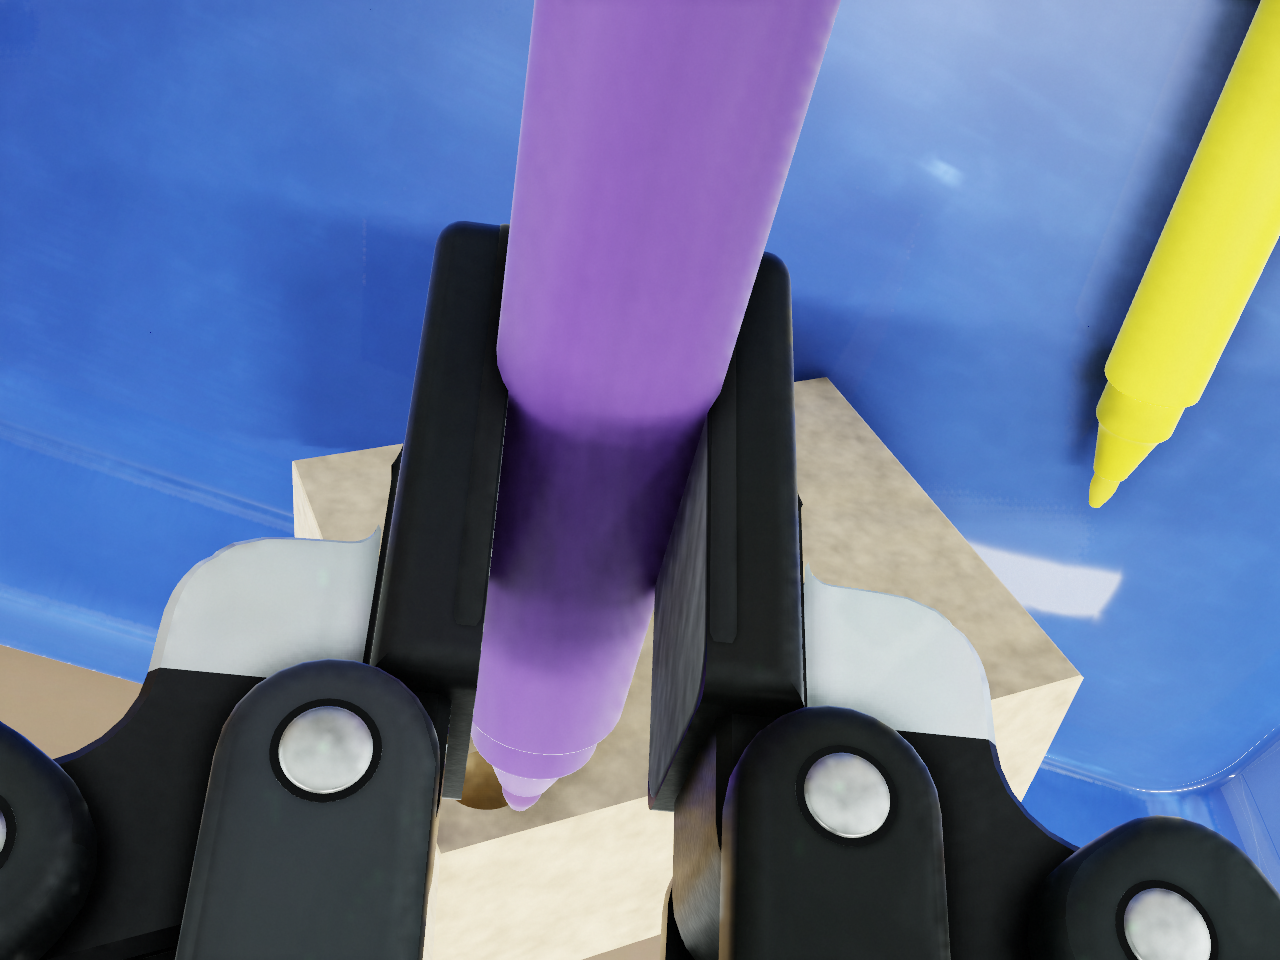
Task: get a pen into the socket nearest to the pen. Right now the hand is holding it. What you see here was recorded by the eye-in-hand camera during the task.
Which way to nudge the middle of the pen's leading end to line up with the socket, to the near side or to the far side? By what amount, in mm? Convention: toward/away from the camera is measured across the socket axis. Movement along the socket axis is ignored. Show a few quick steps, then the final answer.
Leading end at (518, 805), socket at (484, 780)
Gap along the axis ≈ 4.6 mm
Pushed straight in, it lands at (515, 829)
Its miss has a component of 46.6 px to the near side
Scale that way ≈ 7.18 px/mm
Offset = 46.6 / 7.18 = 6.5 mm
=> far side, 6.5 mm
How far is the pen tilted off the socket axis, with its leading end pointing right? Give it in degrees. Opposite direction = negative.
-2
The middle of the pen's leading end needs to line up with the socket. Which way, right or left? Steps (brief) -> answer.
Leading end at (518, 805), socket at (484, 780)
Gap along the axis ≈ 4.6 mm
Pushed straight in, it lands at (515, 829)
Its miss has a component of 36.2 px right
Scale that way ≈ 8.74 px/mm
Offset = 36.2 / 8.74 = 4.1 mm
=> left
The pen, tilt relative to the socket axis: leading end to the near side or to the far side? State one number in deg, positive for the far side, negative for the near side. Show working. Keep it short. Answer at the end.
If it were straight, the pen would be seen about 37° from end-on
It's seen about 25° from end-on
Its back end leans 37 - 25 = 12° to the near side, so its leading end points to the far side
=> 12
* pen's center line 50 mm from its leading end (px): (571, 550)
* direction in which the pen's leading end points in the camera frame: [-0.16, 0.61, 0.78]
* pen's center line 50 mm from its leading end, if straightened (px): (562, 456)
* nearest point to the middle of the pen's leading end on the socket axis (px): (487, 755)
